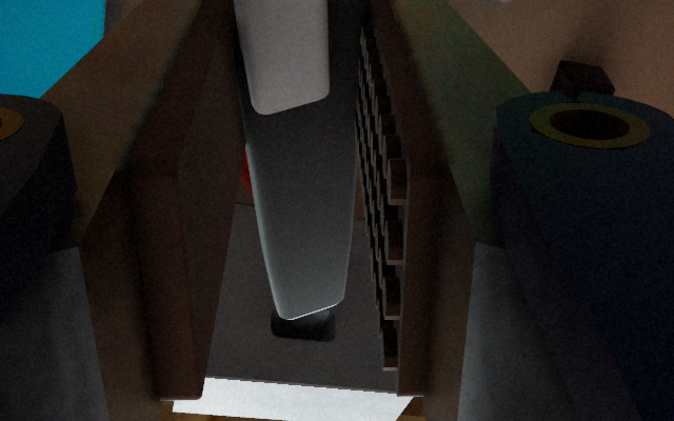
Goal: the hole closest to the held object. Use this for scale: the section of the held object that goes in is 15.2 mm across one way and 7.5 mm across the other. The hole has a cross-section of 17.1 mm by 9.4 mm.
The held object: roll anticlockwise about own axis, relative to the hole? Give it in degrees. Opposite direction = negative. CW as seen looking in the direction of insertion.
+20
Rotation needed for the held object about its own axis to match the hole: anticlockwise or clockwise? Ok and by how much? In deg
Clockwise, 20 deg
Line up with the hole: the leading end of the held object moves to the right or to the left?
Right
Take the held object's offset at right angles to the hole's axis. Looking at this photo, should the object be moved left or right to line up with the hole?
It should be moved right.
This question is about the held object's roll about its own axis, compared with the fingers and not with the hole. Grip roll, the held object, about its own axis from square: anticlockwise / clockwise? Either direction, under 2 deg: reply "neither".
Anticlockwise
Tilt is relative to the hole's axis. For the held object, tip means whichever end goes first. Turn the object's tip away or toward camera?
toward
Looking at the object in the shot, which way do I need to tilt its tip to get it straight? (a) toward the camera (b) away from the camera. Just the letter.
a
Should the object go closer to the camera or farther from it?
Farther
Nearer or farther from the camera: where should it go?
farther
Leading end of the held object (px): [308, 300]
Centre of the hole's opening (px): [303, 323]
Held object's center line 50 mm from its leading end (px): [305, 210]
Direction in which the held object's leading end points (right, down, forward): [-0.02, 0.40, 0.92]
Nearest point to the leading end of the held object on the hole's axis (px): [329, 260]
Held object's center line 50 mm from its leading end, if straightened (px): [368, 154]
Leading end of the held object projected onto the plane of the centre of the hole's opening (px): [283, 361]
